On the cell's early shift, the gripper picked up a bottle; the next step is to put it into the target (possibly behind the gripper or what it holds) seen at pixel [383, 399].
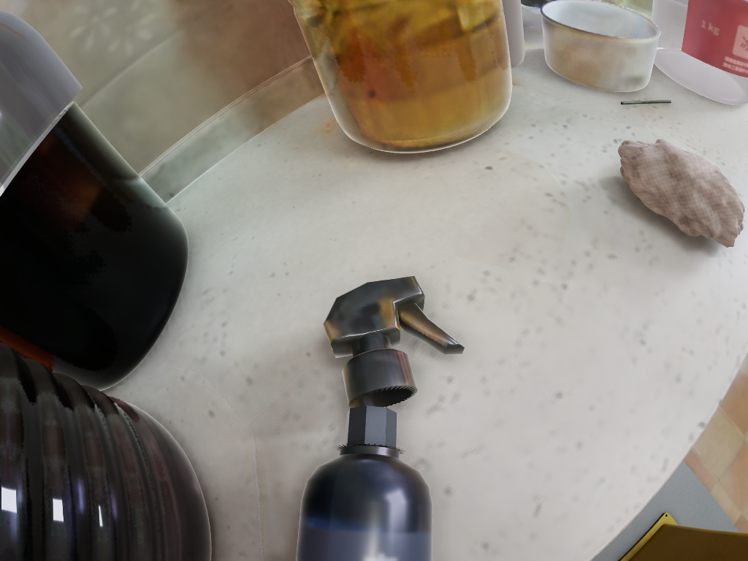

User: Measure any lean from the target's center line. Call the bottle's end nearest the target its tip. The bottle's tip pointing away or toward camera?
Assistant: away
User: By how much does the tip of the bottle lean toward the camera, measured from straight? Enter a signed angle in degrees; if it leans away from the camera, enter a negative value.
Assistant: -4°
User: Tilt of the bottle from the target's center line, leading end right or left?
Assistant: right
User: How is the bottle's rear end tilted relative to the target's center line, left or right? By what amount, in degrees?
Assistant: left, 14°
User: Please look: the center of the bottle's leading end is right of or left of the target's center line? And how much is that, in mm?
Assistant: left, 6.1 mm
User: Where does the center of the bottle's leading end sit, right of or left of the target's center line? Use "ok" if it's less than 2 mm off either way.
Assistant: left
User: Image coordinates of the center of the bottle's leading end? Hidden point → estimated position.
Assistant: (371, 413)
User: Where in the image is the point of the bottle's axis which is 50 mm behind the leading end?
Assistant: (365, 533)
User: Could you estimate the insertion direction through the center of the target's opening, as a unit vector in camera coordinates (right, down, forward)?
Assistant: [-0.21, -0.79, 0.57]
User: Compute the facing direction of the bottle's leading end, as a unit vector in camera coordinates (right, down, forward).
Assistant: [0.04, -0.78, 0.62]
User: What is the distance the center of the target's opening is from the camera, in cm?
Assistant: 15.2 cm
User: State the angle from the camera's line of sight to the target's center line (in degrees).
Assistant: 74°
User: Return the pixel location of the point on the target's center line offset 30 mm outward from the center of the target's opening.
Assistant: (400, 467)
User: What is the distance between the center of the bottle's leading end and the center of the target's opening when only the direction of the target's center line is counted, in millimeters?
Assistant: 5.0 mm
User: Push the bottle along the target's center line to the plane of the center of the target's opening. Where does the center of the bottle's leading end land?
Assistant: (369, 402)
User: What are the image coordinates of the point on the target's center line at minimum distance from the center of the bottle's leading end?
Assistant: (386, 410)
